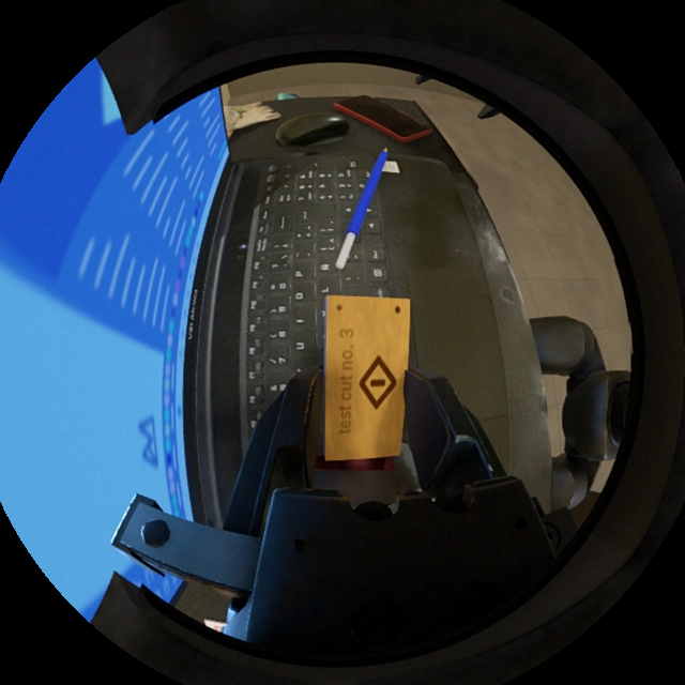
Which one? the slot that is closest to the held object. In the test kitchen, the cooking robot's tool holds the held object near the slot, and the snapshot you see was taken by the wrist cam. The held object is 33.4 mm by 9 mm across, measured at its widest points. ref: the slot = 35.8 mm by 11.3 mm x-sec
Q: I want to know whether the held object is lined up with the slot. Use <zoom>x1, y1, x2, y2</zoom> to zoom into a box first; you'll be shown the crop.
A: <zoom>230, 260, 470, 500</zoom>
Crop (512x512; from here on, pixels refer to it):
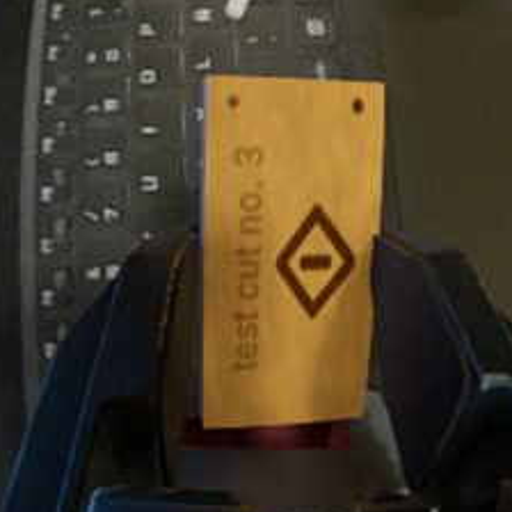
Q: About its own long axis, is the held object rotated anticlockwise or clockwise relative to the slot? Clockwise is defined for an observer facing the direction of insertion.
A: Anticlockwise
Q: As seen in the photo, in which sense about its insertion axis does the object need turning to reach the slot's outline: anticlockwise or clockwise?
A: clockwise
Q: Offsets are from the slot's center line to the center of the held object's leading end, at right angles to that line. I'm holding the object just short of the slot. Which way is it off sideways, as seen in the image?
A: Right.
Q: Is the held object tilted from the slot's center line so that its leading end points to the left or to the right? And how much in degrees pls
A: 1.3° right
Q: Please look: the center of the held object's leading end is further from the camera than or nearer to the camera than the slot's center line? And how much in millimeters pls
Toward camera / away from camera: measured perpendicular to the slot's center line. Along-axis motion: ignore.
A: 1 mm nearer
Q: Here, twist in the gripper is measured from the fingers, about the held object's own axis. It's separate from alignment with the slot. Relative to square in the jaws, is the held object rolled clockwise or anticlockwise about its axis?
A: Anticlockwise
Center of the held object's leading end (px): [280, 414]
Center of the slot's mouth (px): [255, 433]
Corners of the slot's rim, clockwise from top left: [174, 417], [332, 419], [341, 447], [170, 445]
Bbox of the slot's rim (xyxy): [170, 417, 341, 447]
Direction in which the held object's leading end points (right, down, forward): [-0.02, 1.00, 0.10]
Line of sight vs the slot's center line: 56.3°
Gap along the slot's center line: 6 mm
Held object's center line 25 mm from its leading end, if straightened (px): [289, 305]
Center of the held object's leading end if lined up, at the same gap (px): [257, 411]
